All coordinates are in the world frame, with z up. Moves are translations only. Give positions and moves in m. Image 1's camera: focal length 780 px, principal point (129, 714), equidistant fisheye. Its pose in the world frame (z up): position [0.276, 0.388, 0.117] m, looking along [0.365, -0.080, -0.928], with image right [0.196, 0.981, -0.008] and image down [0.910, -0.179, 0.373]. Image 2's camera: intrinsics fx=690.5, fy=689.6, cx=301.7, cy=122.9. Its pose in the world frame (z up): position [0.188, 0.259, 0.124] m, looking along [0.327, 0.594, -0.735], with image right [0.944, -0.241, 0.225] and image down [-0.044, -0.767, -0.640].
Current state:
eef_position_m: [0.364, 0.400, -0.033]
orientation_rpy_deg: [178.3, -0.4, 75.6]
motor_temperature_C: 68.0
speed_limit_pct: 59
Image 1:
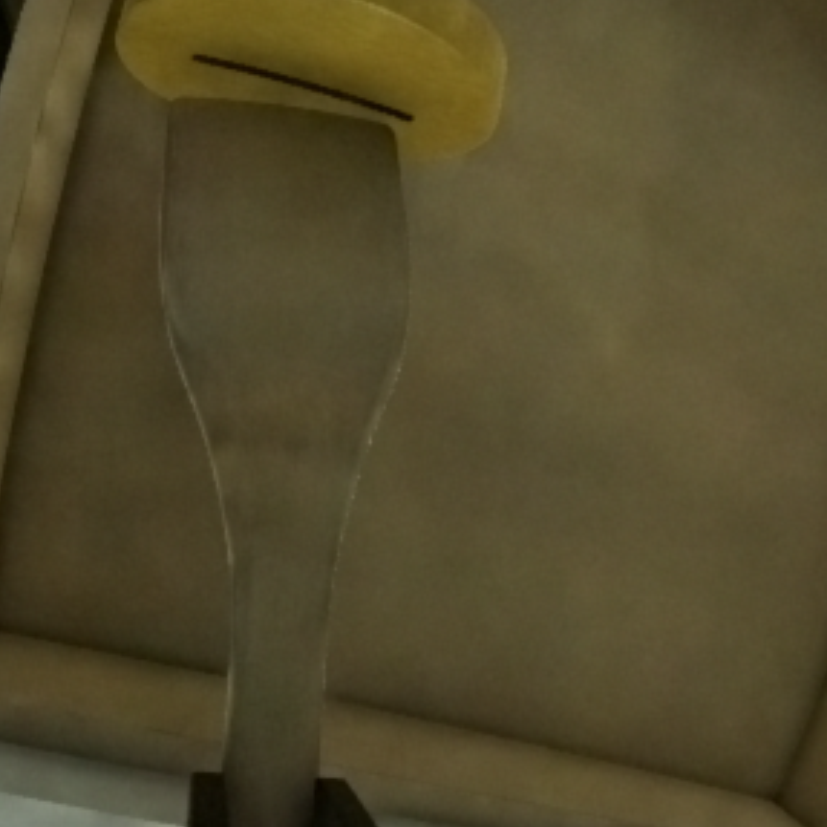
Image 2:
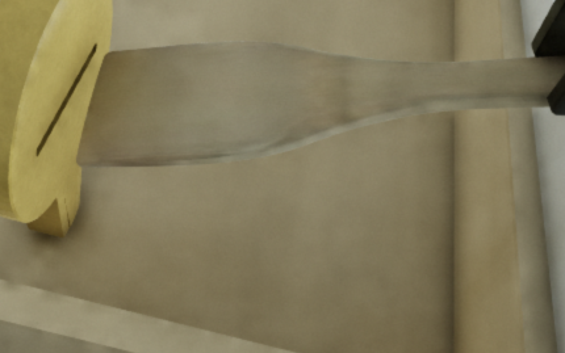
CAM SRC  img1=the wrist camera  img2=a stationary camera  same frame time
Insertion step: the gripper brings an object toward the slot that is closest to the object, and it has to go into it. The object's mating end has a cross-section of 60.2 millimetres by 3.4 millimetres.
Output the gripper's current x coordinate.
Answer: 0.364 m
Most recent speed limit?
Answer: 59%
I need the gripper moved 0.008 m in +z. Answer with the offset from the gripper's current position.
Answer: [0.000, 0.000, 0.008]
